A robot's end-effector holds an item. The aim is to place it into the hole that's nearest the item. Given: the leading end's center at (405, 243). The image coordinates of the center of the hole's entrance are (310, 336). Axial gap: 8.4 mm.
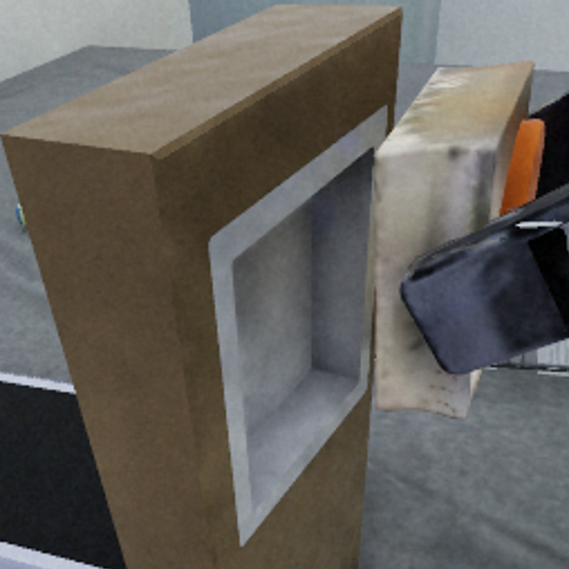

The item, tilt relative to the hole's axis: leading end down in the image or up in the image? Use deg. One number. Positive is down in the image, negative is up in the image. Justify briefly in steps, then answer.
Leading end at (405, 243)
10 mm back along its center line: (455, 243)
If it were straight, that would be at (452, 251)
The difference has a component of 8.0 px up in the image
At about 5.56 px/mm, that's 8.0 / 5.56 = 1.4 mm
Its back end leans asin(1.4 / 10) = 8° that way, so its leading end points down in the image
Answer: 8

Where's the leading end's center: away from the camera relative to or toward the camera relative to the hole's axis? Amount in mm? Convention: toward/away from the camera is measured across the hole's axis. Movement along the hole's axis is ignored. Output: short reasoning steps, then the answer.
Leading end at (405, 243), hole at (310, 336)
Gap along the axis ≈ 8.4 mm
Pushed straight in, it lands at (367, 236)
Its miss has a component of 31.7 px away from the camera
Scale that way ≈ 1.84 px/mm
Offset = 31.7 / 1.84 = 17.2 mm
Answer: Away, 17.2 mm

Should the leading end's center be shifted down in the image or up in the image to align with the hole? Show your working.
Leading end at (405, 243), hole at (310, 336)
Gap along the axis ≈ 8.4 mm
Pushed straight in, it lands at (367, 236)
Its miss has a component of 109.0 px up in the image
Scale that way ≈ 5.22 px/mm
Offset = 109.0 / 5.22 = 20.9 mm
Answer: Down

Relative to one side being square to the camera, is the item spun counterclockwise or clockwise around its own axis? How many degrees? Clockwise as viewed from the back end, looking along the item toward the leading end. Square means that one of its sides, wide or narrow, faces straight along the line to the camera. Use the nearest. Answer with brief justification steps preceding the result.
Across its leading end, its midline runs from (402, 351) to (408, 104)
Square to the camera, that would run from (391, 367) to (420, 100)
So it's rolled about 24° counterclockwise
Answer: Counterclockwise, 24 degrees

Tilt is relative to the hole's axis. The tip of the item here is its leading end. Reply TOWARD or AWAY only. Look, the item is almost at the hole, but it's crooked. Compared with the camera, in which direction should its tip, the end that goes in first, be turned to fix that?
AWAY

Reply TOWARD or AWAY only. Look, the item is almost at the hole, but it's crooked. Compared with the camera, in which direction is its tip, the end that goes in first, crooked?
TOWARD

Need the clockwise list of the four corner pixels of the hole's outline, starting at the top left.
(231, 261), (374, 144), (359, 382), (252, 513)

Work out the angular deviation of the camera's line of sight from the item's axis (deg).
78 degrees

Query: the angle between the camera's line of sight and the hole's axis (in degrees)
67 degrees
